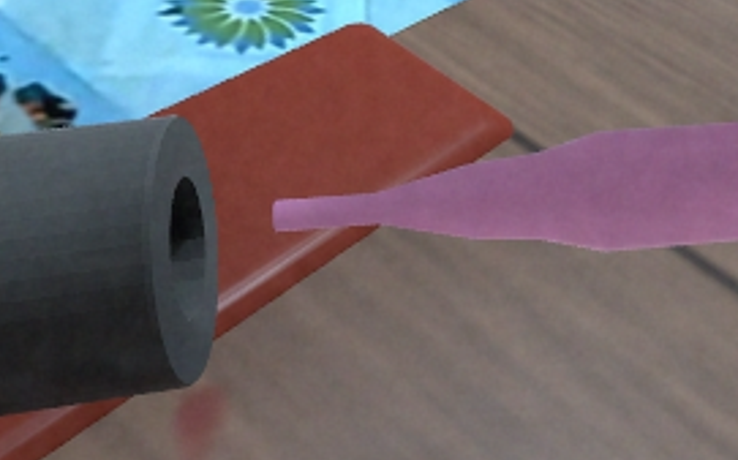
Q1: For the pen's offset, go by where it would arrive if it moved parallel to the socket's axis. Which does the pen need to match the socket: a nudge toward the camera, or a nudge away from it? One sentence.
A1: It needs a nudge away from the camera.

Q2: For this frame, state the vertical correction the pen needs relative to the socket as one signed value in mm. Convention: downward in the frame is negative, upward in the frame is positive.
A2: -1.7 mm

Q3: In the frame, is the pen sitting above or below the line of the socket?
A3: Above

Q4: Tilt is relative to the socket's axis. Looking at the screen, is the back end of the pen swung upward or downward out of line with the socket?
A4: downward

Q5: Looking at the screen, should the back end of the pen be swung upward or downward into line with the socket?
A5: upward

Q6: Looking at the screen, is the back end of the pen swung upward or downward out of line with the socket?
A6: downward
